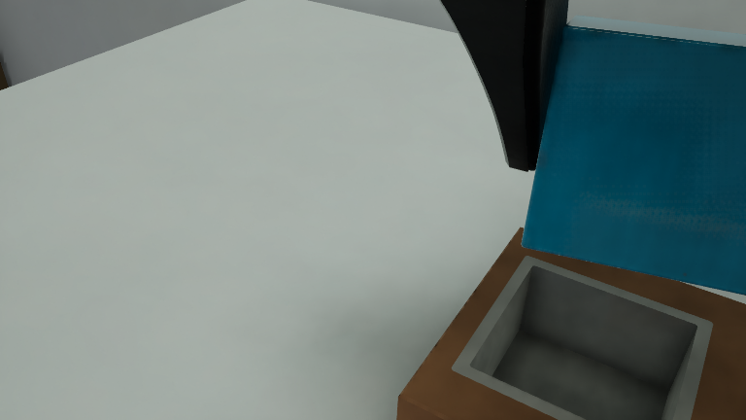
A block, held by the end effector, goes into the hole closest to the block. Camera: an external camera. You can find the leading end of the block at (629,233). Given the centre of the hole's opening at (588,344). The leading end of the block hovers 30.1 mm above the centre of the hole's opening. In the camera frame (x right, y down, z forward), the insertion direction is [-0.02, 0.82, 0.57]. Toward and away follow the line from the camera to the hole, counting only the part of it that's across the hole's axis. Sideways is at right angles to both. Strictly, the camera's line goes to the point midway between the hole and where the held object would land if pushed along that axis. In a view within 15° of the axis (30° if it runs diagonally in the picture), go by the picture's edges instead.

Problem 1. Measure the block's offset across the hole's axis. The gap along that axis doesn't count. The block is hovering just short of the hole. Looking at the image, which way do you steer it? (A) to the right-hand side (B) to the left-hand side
B
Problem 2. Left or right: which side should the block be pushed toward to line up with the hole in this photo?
left
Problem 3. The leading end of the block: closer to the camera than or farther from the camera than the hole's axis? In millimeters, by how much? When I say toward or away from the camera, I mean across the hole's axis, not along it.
farther, 2.8 mm
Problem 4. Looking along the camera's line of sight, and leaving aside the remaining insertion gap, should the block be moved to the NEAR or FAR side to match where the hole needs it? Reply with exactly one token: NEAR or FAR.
NEAR
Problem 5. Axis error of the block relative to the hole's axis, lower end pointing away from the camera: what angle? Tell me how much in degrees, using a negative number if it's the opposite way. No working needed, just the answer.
-14
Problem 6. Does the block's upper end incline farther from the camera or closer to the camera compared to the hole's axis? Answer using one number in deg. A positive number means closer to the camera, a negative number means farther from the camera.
-14
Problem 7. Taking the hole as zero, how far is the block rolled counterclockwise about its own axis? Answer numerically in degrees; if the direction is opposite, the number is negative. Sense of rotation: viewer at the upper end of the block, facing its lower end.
12
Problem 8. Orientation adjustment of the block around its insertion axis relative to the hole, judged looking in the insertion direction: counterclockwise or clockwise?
clockwise
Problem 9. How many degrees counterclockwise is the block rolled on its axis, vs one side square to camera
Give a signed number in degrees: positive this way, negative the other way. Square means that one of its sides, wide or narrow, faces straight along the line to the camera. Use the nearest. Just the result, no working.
6
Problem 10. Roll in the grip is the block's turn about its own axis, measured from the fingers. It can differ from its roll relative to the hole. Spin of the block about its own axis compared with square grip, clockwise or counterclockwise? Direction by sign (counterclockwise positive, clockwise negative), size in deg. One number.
1
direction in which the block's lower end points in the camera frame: [-0.09, 0.93, 0.36]
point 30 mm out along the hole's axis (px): (620,239)
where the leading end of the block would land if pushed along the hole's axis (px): (596,338)
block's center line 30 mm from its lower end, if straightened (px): (673,95)
